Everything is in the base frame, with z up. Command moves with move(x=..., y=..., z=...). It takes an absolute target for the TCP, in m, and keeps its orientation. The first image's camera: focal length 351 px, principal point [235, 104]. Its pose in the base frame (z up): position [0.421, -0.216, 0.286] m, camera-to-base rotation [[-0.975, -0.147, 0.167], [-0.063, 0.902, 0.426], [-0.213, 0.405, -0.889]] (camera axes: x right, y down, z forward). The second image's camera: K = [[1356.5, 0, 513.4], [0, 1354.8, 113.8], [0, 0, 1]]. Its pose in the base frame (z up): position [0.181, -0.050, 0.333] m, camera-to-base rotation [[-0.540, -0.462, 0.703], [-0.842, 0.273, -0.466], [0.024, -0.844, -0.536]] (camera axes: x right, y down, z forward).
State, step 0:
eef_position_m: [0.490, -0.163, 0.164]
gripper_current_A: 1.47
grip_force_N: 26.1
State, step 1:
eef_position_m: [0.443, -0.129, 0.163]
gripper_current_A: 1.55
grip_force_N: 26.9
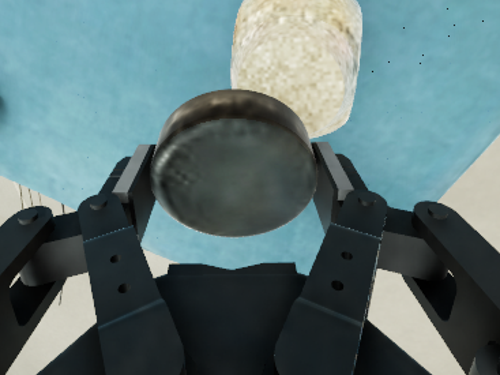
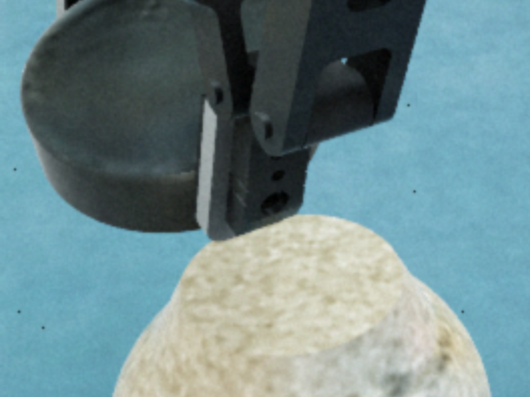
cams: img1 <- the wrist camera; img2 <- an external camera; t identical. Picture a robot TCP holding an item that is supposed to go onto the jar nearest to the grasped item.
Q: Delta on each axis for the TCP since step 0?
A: [-0.047, 0.034, -0.001]

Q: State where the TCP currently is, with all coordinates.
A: [0.443, -0.129, 0.163]

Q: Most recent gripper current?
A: 1.55 A

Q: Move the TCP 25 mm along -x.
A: move(x=0.418, y=-0.129, z=0.163)
